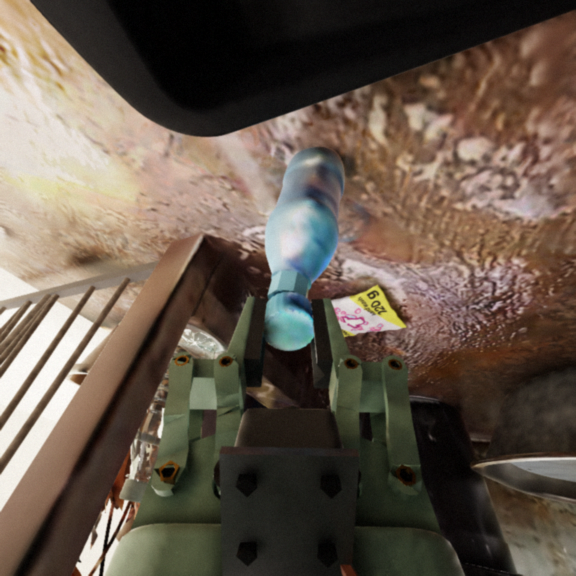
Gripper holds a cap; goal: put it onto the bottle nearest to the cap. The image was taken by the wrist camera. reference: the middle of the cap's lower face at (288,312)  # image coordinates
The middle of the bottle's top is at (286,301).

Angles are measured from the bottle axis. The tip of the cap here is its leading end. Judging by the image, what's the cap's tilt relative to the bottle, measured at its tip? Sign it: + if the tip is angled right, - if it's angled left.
-6°

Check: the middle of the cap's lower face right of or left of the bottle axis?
right

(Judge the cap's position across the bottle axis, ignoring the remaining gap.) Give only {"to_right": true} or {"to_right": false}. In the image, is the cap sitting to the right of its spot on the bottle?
{"to_right": true}

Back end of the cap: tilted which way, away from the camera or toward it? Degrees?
Toward the camera, 23°

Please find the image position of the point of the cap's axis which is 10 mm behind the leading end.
(288,322)

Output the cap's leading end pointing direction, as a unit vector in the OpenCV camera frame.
[0.01, -0.51, 0.86]

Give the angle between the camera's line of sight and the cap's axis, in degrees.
36

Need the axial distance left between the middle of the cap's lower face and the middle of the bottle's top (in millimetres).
7.6

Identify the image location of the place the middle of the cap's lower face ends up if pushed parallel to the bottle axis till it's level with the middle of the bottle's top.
(290,302)

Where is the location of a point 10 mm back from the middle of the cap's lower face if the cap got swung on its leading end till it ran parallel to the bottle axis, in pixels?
(286,325)
